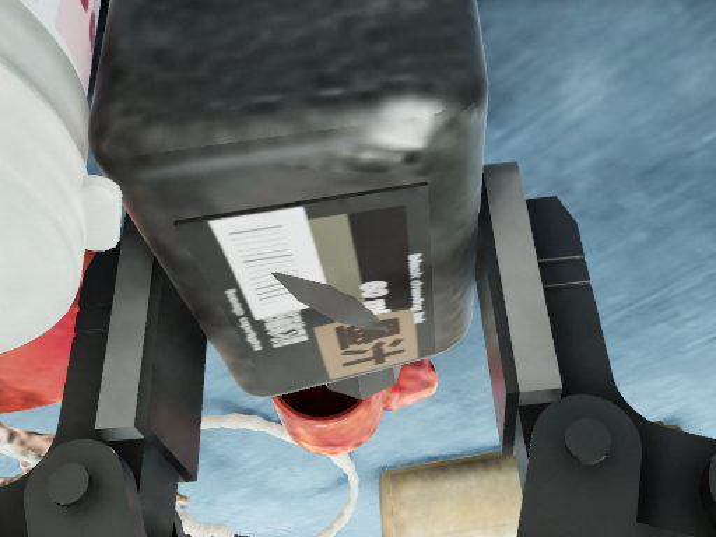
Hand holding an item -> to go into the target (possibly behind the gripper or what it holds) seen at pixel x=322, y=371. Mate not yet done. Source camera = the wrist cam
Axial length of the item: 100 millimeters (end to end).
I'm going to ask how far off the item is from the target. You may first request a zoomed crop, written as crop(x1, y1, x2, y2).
crop(220, 190, 530, 500)
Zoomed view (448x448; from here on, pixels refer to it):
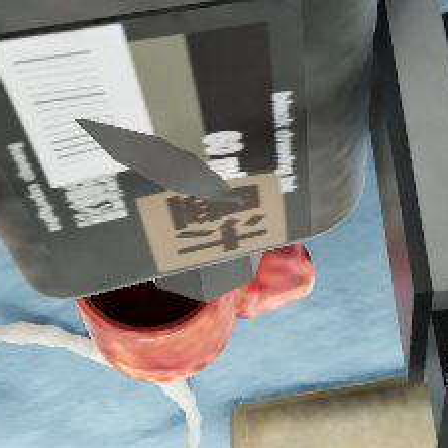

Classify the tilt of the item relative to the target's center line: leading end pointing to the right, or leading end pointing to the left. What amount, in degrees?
2° right

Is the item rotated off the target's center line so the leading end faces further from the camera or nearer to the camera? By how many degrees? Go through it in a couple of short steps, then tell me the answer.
If it were straight, the item would be seen about 25° from end-on
It's seen about 22° from end-on
Its tail end leans 25 - 22 = 3° nearer to the camera, so its leading end points further from the camera
=> 3° further
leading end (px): [203, 239]
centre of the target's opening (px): [149, 261]
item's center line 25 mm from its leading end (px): [185, 169]
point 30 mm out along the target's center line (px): [123, 171]
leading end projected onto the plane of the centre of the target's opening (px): [205, 252]
